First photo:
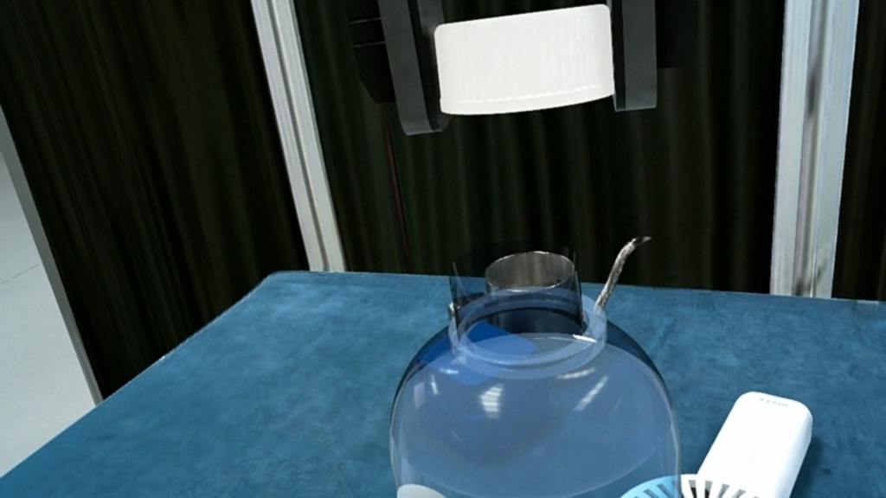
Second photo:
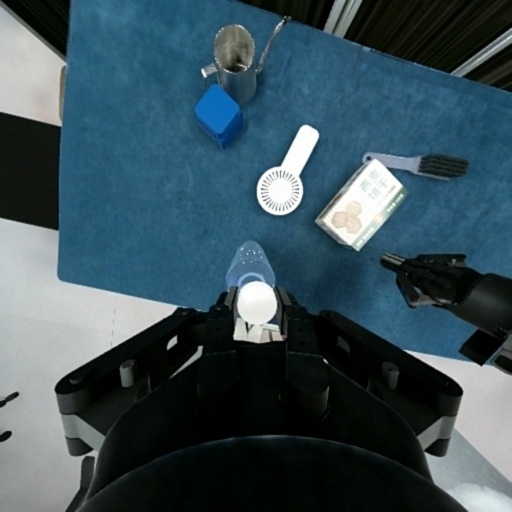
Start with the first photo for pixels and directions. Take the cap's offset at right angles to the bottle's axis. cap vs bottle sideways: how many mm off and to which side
4 mm, right
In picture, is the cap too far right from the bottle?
Yes
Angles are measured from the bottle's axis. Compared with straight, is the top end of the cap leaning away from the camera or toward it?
Away
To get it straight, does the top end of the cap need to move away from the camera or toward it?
Toward
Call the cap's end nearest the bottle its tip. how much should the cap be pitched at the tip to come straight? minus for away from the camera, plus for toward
-6°
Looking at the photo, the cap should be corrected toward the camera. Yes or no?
Yes
